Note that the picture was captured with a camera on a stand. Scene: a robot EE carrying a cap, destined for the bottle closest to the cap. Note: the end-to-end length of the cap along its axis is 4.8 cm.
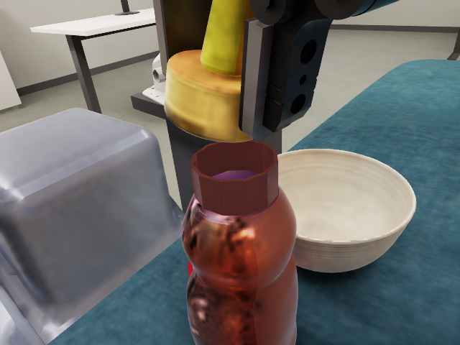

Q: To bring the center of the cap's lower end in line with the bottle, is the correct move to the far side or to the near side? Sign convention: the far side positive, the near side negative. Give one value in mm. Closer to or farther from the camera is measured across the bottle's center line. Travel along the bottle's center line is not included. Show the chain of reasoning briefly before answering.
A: Bottom at (217, 116), bottle at (234, 157)
Gap along the axis ≈ 15.7 mm
Pushed straight on, it lands at (220, 151)
Its miss has a component of 6.9 px to the far side
Scale that way ≈ 1.16 px/mm
Offset = 6.9 / 1.16 = 5.9 mm
Final answer: -5.9
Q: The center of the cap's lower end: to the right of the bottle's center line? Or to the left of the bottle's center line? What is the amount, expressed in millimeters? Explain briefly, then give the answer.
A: Bottom at (217, 116), bottle at (234, 157)
Gap along the axis ≈ 15.7 mm
Pushed straight on, it lands at (220, 151)
Its miss has a component of 12.7 px left
Scale that way ≈ 2.47 px/mm
Offset = 12.7 / 2.47 = 5.1 mm
Final answer: left, 5.1 mm
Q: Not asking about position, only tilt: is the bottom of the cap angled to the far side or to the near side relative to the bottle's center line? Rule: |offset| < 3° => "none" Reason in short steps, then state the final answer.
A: If it were straight, the cap would be seen about 69° from end-on
It's seen about 64° from end-on
Its top leans 69 - 64 = 5° to the near side, so its bottom points to the far side
Final answer: far side
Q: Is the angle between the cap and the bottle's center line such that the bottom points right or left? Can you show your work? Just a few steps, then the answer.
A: Bottom at (217, 116)
30 mm back along its center line: (231, 36)
If it were straight, that would be at (209, 33)
The difference has a component of 21.9 px right
At about 2.94 px/mm, that's 21.9 / 2.94 = 7.4 mm
Its top leans asin(7.4 / 30) = 14° that way, so its bottom points left
Final answer: left
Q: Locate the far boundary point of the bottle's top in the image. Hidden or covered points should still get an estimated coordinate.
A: (231, 139)
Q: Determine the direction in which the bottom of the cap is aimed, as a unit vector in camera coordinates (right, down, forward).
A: [-0.18, 0.80, 0.58]
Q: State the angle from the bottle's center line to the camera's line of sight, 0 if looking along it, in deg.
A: 61°
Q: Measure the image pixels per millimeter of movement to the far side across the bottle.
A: 1.2
